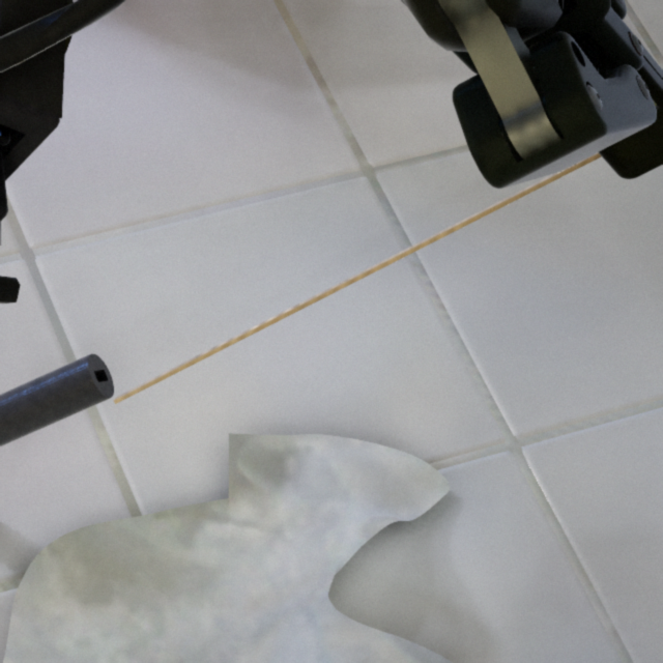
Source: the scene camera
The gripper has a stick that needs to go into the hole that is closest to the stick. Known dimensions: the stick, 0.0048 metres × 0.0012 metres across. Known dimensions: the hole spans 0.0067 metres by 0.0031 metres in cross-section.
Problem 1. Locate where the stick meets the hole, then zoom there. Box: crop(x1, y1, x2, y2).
crop(40, 300, 210, 470)
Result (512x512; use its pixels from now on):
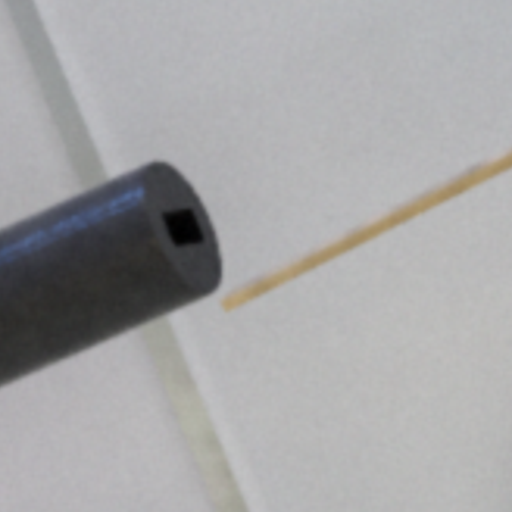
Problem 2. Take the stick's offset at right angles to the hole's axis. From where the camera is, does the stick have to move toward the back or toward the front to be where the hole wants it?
back
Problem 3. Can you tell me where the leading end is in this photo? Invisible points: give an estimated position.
[229, 300]
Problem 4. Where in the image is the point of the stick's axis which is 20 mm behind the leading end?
[421, 202]
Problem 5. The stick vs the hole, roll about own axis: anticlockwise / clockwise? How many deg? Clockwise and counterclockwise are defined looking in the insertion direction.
anticlockwise, 13°
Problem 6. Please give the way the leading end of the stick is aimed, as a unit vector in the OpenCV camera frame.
[-0.84, 0.42, 0.34]
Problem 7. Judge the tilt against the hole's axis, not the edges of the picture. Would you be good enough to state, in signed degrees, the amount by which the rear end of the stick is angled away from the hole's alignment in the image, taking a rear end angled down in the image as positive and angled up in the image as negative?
-3°
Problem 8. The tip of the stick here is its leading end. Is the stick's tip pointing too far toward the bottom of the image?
Yes
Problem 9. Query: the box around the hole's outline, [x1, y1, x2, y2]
[160, 208, 205, 246]
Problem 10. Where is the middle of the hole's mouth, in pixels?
[183, 227]
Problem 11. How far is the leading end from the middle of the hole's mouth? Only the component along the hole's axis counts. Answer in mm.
2 mm
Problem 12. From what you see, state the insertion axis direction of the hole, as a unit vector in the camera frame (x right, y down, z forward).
[-0.87, 0.38, 0.31]
